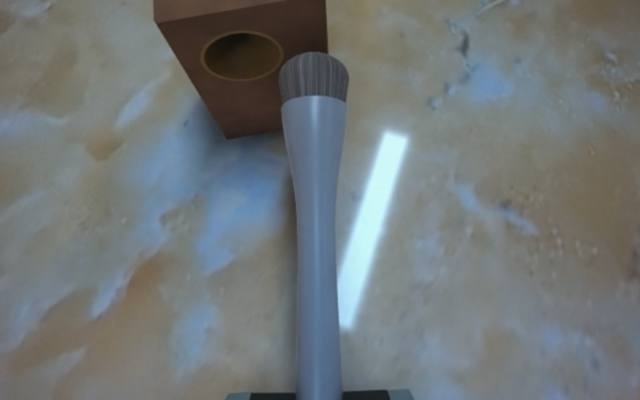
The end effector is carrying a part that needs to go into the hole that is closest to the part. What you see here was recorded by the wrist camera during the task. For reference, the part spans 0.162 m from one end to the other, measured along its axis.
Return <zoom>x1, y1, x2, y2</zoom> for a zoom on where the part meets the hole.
<zoom>170, 0, 540, 370</zoom>
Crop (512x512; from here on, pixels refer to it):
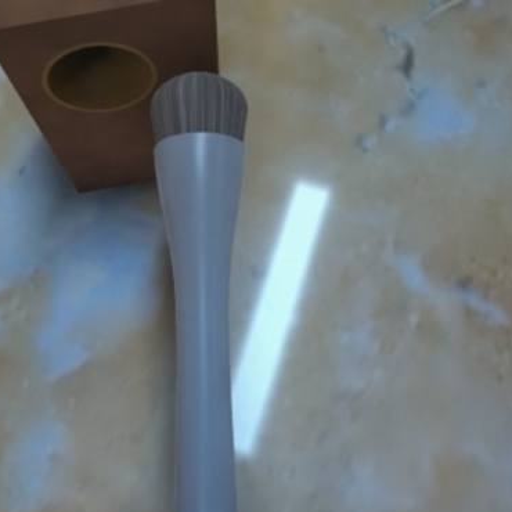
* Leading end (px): (198, 79)
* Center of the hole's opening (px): (100, 80)
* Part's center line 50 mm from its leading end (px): (203, 367)
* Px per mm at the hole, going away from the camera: 3.9
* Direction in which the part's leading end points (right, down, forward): [-0.02, -0.99, 0.16]
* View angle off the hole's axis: 49°
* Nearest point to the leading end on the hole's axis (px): (103, 104)
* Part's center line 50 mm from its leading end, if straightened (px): (252, 357)
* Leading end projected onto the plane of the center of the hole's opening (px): (193, 54)

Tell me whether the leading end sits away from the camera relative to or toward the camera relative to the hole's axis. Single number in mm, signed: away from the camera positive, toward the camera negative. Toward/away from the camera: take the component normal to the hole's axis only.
-3.3

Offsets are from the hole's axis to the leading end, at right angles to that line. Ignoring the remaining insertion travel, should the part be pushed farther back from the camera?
Yes.

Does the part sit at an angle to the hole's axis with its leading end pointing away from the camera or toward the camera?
Toward

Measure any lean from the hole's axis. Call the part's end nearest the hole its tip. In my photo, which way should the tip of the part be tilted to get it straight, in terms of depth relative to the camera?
Away from the camera

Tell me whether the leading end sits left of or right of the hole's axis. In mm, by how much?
Right, 17.4 mm

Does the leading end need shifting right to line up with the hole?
No

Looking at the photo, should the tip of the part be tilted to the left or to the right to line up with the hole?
To the left.

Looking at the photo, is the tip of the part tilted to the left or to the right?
To the right.
